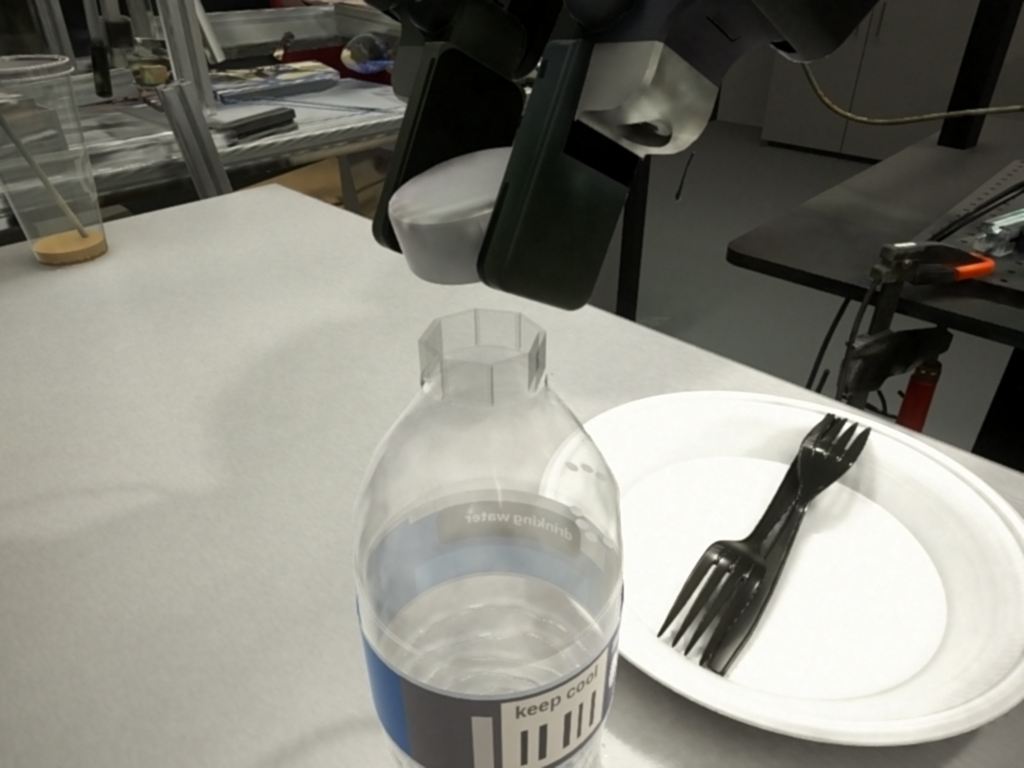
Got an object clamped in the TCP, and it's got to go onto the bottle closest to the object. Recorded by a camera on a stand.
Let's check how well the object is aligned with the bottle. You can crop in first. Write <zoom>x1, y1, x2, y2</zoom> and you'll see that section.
<zoom>350, 60, 690, 400</zoom>
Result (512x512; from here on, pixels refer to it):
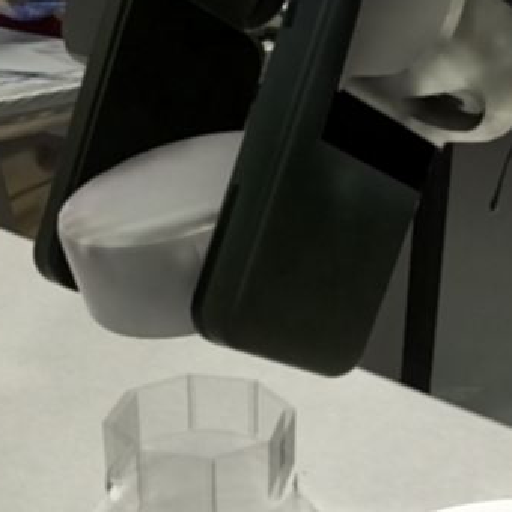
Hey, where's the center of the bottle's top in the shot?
(199, 415)
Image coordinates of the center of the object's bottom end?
(206, 276)
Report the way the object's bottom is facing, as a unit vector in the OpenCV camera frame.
[0.24, 0.77, 0.59]
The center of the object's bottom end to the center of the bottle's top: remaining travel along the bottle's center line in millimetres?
17.0 mm
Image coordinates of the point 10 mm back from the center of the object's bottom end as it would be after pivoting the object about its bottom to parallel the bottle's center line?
(204, 193)
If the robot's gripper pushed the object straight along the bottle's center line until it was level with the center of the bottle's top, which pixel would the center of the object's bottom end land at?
(210, 403)
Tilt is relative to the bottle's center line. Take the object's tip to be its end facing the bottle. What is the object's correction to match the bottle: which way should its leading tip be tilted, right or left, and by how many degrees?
Left, 13.9 degrees
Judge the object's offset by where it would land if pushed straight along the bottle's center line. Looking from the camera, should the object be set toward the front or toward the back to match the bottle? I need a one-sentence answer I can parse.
It should be set toward the front.
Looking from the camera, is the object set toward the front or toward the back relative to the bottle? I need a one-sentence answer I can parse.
It is set toward the back.
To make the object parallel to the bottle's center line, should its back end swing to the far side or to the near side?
far side
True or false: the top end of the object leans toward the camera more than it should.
True
